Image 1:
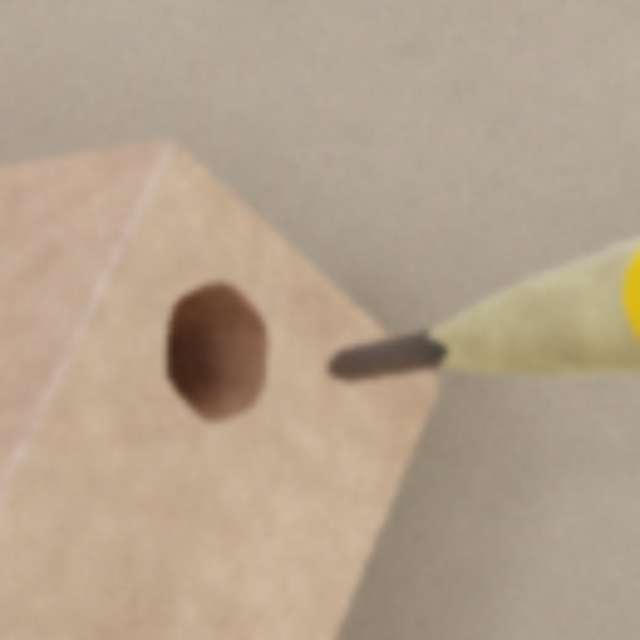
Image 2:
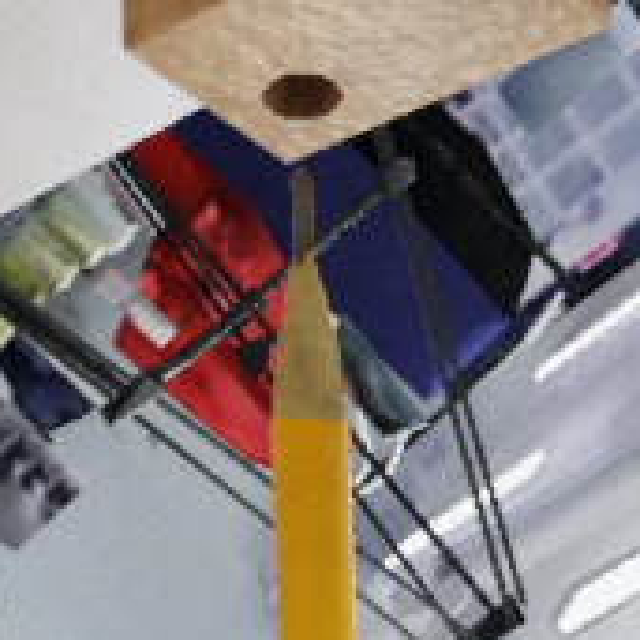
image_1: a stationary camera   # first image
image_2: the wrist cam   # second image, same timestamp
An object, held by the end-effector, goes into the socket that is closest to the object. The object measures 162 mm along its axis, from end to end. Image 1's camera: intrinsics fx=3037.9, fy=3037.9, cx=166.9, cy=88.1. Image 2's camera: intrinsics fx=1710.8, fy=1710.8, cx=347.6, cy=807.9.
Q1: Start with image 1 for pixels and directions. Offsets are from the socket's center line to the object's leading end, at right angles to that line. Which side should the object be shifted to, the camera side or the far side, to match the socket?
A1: The camera side, 1 mm.
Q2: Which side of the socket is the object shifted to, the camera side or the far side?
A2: The far side, 1 mm.
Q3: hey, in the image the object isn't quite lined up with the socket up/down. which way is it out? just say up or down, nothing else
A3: down
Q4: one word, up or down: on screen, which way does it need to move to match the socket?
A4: up
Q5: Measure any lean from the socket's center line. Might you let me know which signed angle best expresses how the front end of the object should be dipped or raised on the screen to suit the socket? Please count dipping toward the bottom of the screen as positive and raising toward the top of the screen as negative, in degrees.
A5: -5°
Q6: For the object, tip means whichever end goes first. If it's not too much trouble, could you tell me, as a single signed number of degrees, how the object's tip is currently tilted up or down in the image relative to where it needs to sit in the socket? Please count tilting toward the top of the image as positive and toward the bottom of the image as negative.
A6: -5°
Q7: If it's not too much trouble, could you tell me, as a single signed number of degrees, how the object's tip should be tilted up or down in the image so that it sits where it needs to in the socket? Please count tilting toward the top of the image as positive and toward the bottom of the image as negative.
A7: +5°
